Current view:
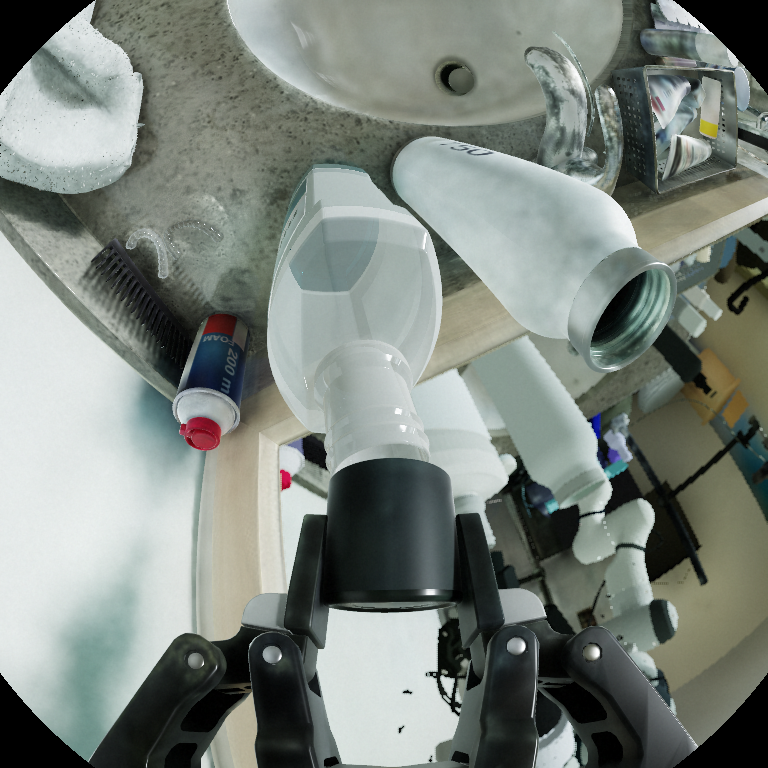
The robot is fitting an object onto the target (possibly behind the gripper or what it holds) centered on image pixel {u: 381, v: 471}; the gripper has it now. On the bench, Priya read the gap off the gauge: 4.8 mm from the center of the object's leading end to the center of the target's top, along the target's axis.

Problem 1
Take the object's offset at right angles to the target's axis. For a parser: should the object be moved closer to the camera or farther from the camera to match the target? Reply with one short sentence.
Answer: It should be moved closer to the camera.
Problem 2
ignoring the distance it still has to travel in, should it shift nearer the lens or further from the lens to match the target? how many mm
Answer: nearer the lens, 4 mm
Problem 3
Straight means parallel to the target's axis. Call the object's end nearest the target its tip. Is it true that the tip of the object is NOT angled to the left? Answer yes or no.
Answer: yes
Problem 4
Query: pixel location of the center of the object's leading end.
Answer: [390, 487]
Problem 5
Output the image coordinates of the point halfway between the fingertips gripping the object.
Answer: [390, 529]
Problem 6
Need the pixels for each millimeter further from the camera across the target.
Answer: 1.4
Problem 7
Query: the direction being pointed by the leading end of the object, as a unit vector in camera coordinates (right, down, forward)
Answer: [-0.01, -0.72, 0.69]
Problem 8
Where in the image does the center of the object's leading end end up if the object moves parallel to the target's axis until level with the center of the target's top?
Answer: [387, 475]
